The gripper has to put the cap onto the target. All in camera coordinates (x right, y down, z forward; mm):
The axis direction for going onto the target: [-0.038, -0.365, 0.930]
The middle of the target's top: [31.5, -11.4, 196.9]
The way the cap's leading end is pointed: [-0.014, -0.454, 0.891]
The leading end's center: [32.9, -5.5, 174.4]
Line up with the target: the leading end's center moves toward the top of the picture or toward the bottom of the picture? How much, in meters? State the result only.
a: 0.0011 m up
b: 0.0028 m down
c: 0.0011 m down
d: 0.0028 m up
b
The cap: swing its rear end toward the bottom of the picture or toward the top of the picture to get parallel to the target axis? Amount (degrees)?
Up, 6°
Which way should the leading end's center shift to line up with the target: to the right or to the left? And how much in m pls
Left, 0.0005 m
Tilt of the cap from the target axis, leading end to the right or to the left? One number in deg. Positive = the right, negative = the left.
1
